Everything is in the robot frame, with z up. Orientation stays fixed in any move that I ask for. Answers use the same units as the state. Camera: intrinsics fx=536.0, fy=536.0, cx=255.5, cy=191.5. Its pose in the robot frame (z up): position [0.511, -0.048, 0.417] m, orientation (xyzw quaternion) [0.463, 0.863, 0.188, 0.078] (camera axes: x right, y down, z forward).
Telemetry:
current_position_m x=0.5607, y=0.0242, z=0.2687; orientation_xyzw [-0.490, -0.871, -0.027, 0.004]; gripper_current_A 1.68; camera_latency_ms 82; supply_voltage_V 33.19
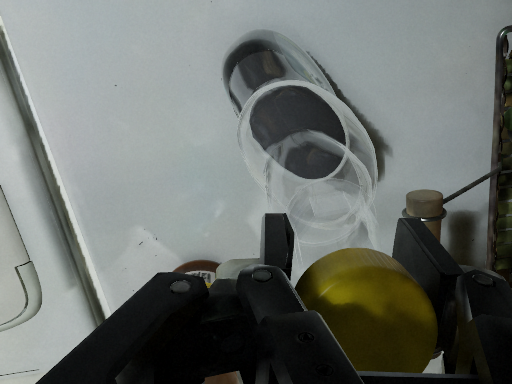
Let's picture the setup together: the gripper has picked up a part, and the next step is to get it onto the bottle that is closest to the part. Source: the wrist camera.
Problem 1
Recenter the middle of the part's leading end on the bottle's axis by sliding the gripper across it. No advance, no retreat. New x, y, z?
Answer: x=0.5588, y=0.0246, z=0.2687

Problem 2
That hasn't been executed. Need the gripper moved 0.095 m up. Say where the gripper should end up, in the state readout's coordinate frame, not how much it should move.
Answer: x=0.5607, y=0.0242, z=0.3637
